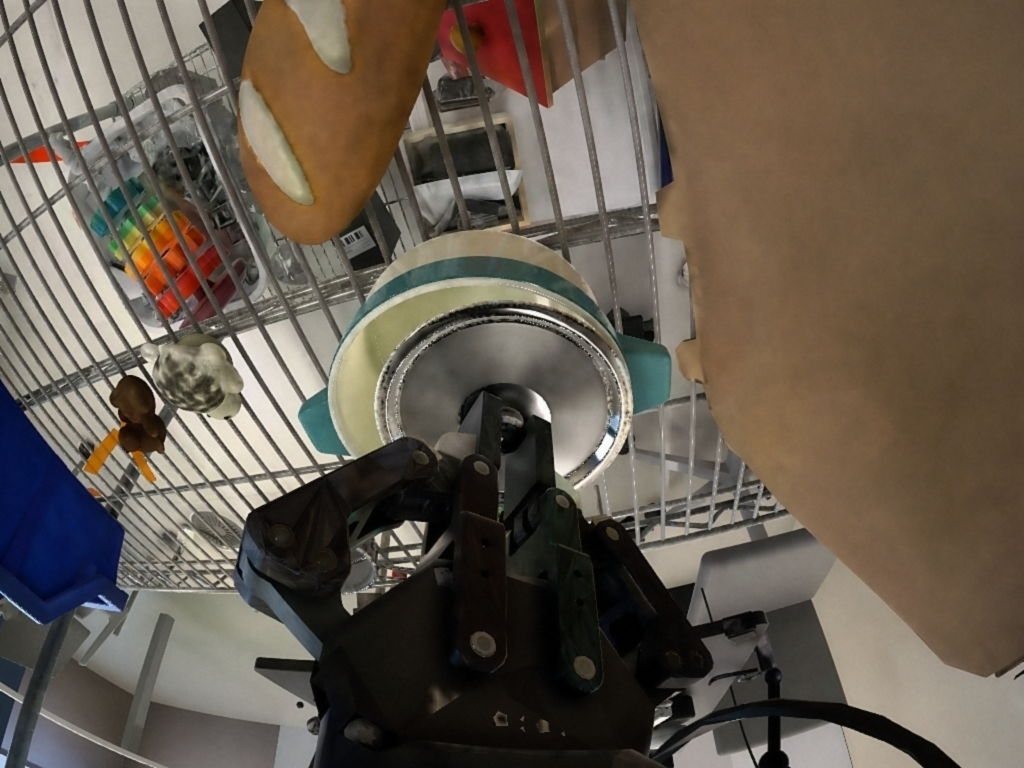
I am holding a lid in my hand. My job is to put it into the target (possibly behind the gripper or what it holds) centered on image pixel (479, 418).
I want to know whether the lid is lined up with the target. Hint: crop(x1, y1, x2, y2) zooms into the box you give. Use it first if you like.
crop(240, 90, 780, 630)
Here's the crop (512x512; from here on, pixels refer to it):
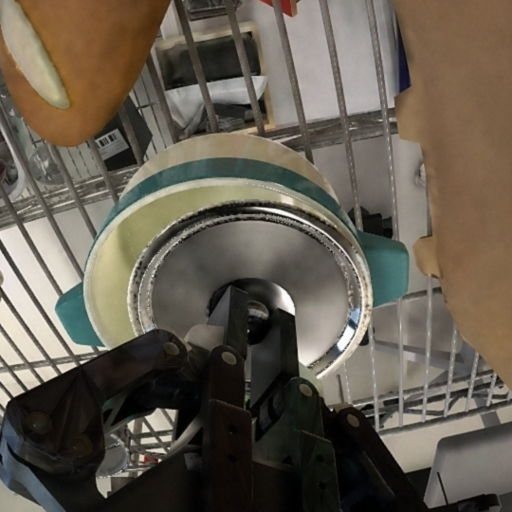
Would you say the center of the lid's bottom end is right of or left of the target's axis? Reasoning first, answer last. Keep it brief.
Leading end at x=250, y=308, target at x=227, y=311
Gap along the axis ≈ 7.1 mm
Pushed straight in, it lands at x=249, y=297
Its miss has a component of 22.8 px right
Scale that way ≈ 2.36 px/mm
Offset = 22.8 / 2.36 = 9.7 mm
So: right
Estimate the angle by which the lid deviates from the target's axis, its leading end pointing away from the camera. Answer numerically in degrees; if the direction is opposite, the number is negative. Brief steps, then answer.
If it were straight, the lid would be seen about 42° from end-on
It's seen about 37° from end-on
Its tail end leans 42 - 37 = 5° closer to the camera, so its leading end points farther from the camera
So: 5
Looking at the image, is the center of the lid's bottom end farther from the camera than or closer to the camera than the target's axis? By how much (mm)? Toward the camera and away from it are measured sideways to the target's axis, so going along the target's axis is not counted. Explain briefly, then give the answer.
Leading end at x=250, y=308, target at x=227, y=311
Gap along the axis ≈ 7.1 mm
Pushed straight in, it lands at x=249, y=297
Its miss has a component of 14.3 px closer to the camera
Scale that way ≈ 1.76 px/mm
Offset = 14.3 / 1.76 = 8.1 mm
So: closer, 8.1 mm
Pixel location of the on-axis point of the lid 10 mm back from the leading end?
x=250, y=323
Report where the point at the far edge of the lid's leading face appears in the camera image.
x=248, y=382
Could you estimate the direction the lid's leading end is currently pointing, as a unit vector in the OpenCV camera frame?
[-0.02, -0.55, 0.84]
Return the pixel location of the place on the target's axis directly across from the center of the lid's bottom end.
x=226, y=323
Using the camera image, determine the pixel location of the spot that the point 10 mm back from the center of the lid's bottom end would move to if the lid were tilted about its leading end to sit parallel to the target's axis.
x=250, y=325
